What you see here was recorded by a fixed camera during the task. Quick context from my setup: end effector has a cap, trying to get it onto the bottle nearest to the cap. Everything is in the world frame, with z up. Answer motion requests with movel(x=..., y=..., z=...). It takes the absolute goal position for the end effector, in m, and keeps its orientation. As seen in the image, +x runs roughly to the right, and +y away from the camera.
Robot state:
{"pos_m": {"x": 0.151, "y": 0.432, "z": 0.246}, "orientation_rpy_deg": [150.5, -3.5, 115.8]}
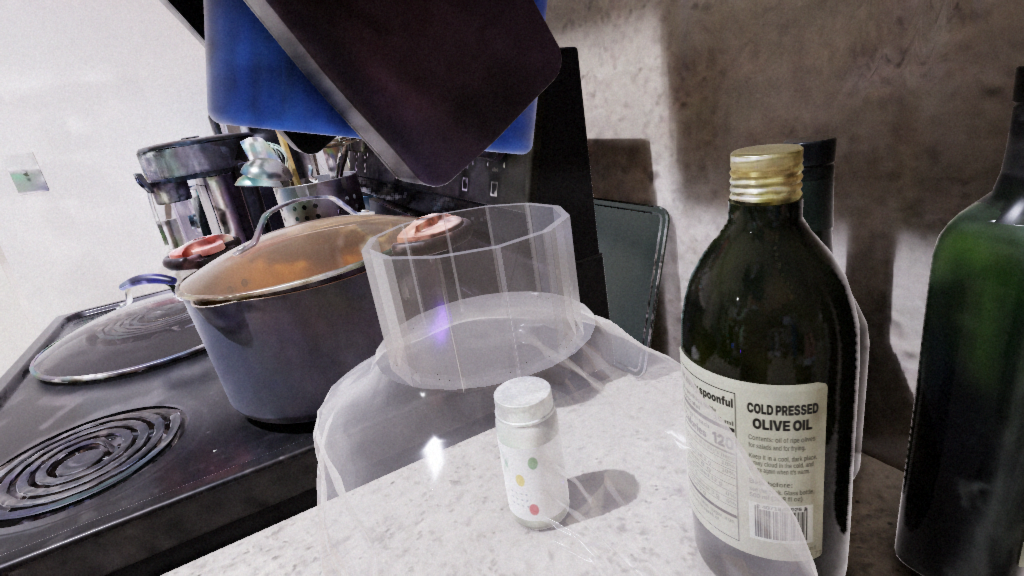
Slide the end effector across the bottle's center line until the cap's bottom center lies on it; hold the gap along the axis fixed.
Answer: movel(x=0.160, y=0.446, z=0.246)
